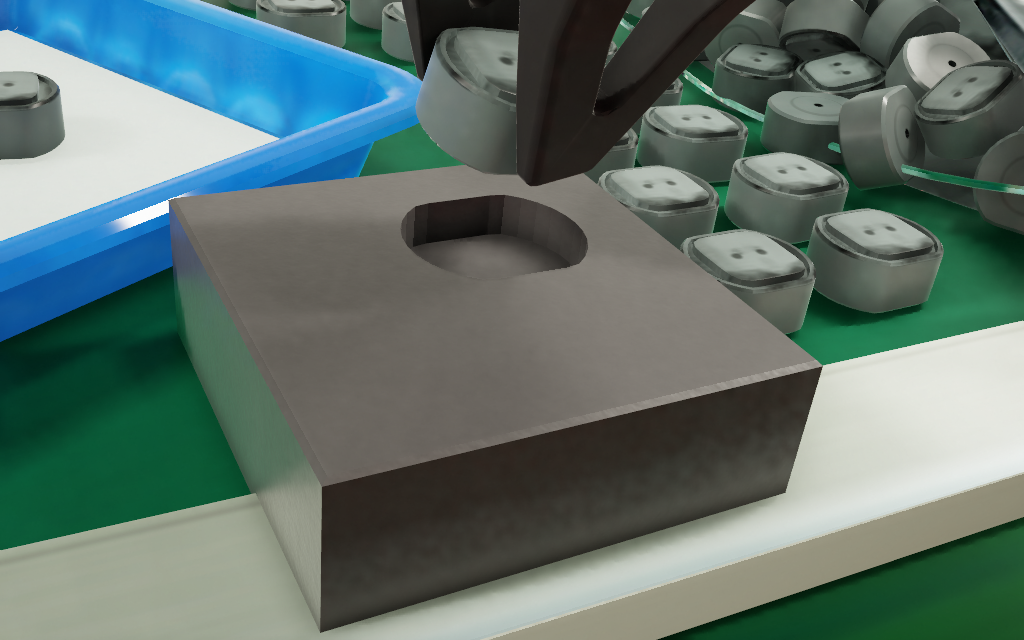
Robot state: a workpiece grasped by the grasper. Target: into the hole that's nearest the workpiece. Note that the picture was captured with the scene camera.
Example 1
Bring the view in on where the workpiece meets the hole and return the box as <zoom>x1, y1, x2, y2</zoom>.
<zoom>340, 0, 730, 390</zoom>
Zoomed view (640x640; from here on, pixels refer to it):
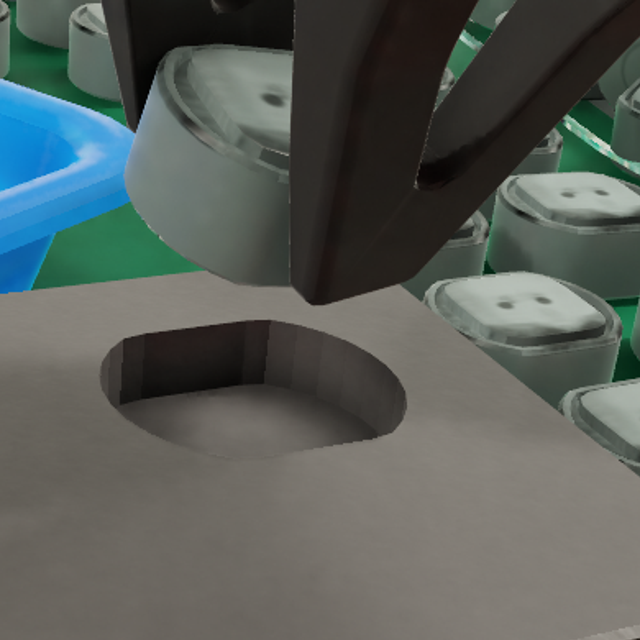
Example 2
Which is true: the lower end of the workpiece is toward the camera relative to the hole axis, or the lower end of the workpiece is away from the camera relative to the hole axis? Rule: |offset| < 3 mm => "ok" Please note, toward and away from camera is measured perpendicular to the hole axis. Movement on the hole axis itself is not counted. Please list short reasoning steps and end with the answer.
Lower end at (255, 221), hole at (253, 384)
Gap along the axis ≈ 18.8 mm
Pushed straight in, it lands at (239, 388)
Its miss has a component of 5.5 px toward the camera
Scale that way ≈ 4.29 px/mm
Offset = 5.5 / 4.29 = 1.3 mm
=> ok
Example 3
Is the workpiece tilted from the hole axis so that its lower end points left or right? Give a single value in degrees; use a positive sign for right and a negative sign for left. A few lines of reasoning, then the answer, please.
Lower end at (255, 221)
10 mm back along its center line: (288, 136)
If it were straight, that would be at (264, 125)
The difference has a component of 24.7 px right
At about 10.29 px/mm, that's 24.7 / 10.29 = 2.4 mm
Its top leans asin(2.4 / 10) = 14° that way, so its lower end points left
=> -14
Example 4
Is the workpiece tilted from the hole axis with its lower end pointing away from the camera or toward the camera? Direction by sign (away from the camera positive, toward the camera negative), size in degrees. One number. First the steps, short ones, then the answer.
If it were straight, the workpiece would be seen about 68° from end-on
It's seen about 61° from end-on
Its top leans 68 - 61 = 7° toward the camera, so its lower end points away from the camera
=> 7
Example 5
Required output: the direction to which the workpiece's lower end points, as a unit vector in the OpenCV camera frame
[-0.33, 0.72, 0.61]
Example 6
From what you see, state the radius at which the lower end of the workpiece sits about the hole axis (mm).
2.0
